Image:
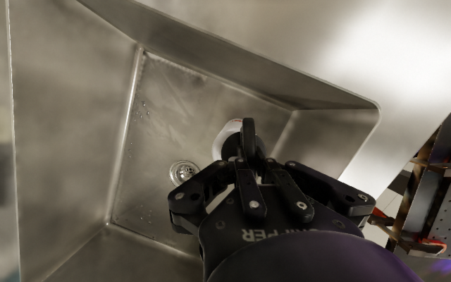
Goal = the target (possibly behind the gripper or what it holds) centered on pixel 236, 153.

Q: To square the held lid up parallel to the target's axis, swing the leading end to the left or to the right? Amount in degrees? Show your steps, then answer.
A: Leading end at [241, 153]
50 mm back along its center line: [247, 154]
If it were straight, that would be at [243, 166]
The difference has a component of 4.7 px to the right
At about 0.8 px/mm, that's 4.7 / 0.8 = 5.9 mm
Its rear end leans asin(5.9 / 50) = 7° that way, so its leading end points to the left
Final answer: right, 7°

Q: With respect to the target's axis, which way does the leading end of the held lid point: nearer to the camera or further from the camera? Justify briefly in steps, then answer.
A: Leading end at [241, 153]
50 mm back along its center line: [247, 154]
If it were straight, that would be at [243, 166]
The difference has a component of 10.5 px nearer to the camera
At about 0.74 px/mm, that's 10.5 / 0.74 = 14.2 mm
Its rear end leans asin(14.2 / 50) = 16° that way, so its leading end points further from the camera
Final answer: further

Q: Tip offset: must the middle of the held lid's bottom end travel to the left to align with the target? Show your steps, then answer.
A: Leading end at [241, 153], target at [236, 153]
Gap along the axis ≈ 11.5 mm
Pushed straight on, it lands at [241, 150]
Its miss has a component of 4.9 px to the right
Scale that way ≈ 0.58 px/mm
Offset = 4.9 / 0.58 = 8.4 mm
Final answer: yes
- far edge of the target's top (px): [237, 176]
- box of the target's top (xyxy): [212, 129, 261, 175]
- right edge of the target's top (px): [262, 153]
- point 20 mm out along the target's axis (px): [236, 157]
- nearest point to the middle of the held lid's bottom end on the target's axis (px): [236, 155]
